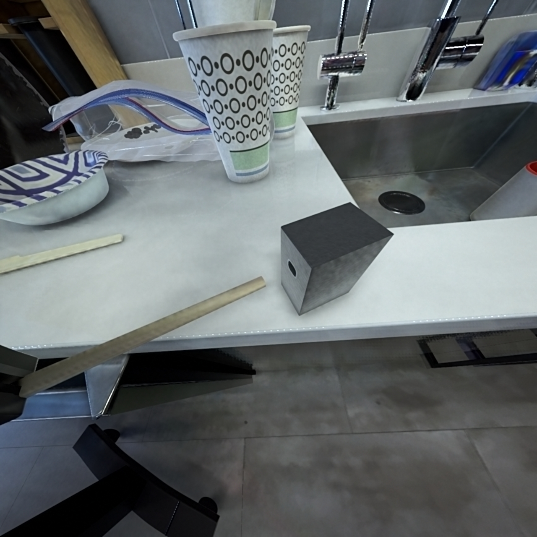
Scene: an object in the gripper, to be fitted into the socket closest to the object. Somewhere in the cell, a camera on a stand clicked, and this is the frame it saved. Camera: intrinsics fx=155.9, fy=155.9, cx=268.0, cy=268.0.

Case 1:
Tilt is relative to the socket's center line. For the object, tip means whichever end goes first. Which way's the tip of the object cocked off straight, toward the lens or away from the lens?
Away
